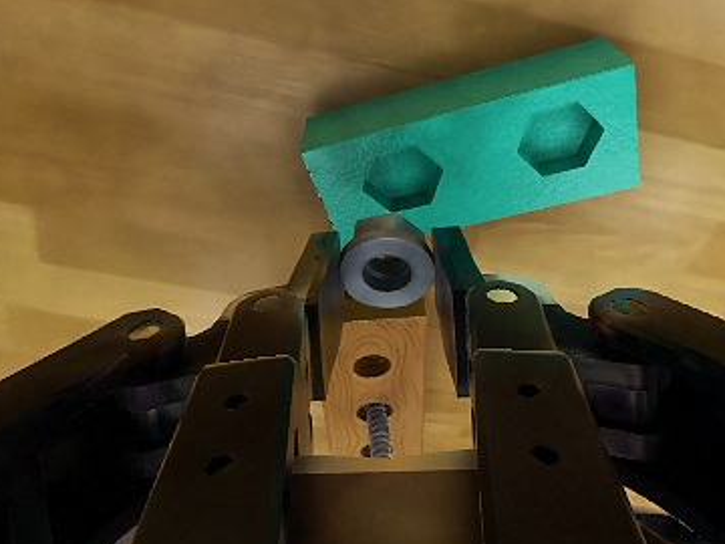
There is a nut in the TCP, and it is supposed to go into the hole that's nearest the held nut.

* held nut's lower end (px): (385, 241)
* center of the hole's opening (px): (401, 180)
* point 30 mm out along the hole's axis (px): (410, 254)
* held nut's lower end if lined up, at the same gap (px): (406, 220)
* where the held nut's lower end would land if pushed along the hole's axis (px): (383, 199)
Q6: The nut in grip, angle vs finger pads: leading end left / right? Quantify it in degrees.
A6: 0°
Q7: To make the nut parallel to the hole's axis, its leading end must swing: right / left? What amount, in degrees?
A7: left, 1°
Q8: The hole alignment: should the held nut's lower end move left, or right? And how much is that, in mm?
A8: right, 5.8 mm
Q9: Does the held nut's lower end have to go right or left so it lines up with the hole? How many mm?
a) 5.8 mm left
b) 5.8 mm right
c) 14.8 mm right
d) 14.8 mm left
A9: b
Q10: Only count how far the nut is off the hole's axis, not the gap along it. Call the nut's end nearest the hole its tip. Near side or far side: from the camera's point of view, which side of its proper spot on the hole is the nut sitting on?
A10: Far side
